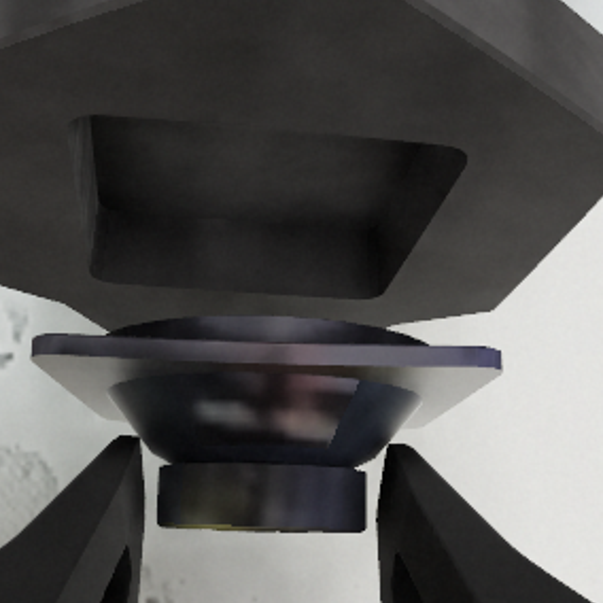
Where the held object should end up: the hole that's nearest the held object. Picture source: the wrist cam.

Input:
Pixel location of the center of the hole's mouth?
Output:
(252, 225)

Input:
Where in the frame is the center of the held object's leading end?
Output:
(265, 352)

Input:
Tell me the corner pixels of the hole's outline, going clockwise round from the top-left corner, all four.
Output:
(64, 112), (476, 148), (378, 301), (91, 281)

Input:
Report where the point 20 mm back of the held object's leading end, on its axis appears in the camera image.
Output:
(262, 497)

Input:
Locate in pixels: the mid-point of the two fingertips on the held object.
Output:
(262, 475)

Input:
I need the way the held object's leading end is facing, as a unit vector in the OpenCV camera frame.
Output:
[0.02, -0.94, 0.35]

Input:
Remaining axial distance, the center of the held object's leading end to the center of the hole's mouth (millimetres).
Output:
22.4 mm

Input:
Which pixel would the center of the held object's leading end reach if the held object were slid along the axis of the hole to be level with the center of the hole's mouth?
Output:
(268, 209)

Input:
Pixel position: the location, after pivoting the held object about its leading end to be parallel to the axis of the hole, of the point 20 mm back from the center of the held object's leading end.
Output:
(263, 495)

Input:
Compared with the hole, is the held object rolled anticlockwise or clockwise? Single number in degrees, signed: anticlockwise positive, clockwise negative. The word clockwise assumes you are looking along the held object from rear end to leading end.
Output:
+6

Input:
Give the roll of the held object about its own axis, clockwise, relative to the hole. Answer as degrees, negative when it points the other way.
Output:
-6

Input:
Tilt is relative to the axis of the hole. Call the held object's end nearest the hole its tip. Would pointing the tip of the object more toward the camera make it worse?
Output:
Yes

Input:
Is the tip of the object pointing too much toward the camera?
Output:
Yes

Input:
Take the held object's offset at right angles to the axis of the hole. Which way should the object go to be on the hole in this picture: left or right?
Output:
left

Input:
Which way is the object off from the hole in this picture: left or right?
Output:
right

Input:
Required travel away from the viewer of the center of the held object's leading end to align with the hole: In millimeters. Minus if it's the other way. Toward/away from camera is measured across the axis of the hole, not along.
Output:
+5.3
